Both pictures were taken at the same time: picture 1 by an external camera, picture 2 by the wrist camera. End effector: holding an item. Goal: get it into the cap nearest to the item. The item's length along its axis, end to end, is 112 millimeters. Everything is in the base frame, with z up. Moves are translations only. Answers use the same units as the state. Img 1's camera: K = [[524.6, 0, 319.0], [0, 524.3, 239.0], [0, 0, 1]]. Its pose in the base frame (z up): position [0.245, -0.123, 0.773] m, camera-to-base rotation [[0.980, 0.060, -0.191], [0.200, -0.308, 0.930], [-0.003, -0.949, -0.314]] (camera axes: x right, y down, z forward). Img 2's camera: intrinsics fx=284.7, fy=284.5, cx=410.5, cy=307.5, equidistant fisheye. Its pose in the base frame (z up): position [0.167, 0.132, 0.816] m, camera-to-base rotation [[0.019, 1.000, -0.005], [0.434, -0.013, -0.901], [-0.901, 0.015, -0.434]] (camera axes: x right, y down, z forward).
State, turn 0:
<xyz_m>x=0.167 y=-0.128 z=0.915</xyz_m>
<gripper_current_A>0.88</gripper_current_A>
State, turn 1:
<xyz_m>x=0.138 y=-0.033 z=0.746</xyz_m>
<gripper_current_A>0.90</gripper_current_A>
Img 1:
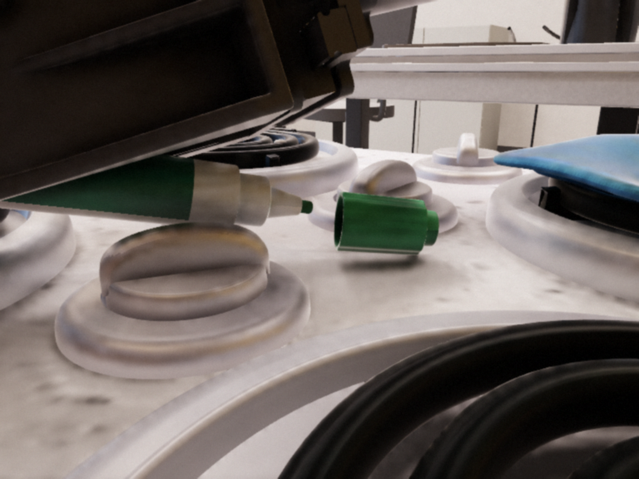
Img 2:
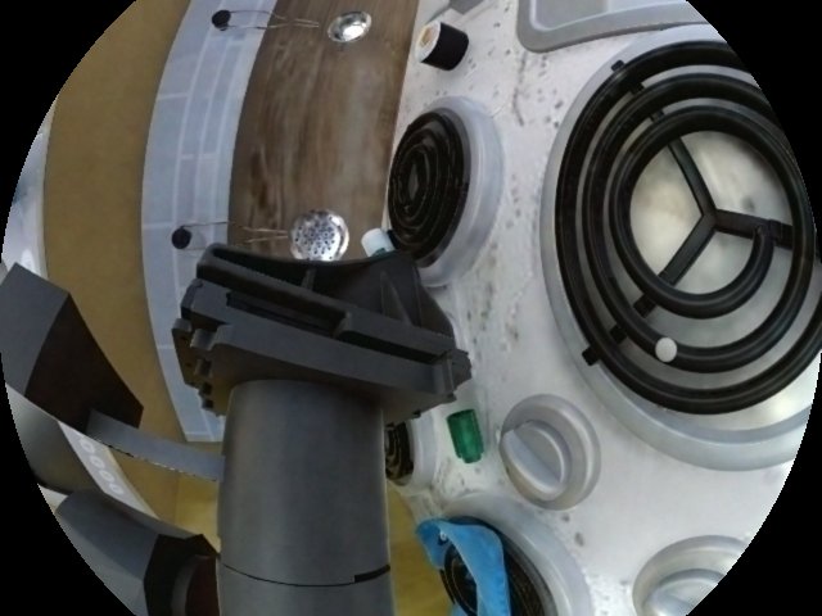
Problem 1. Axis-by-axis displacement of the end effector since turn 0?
x=-0.029 y=0.095 z=-0.169

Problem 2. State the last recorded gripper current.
0.90 A
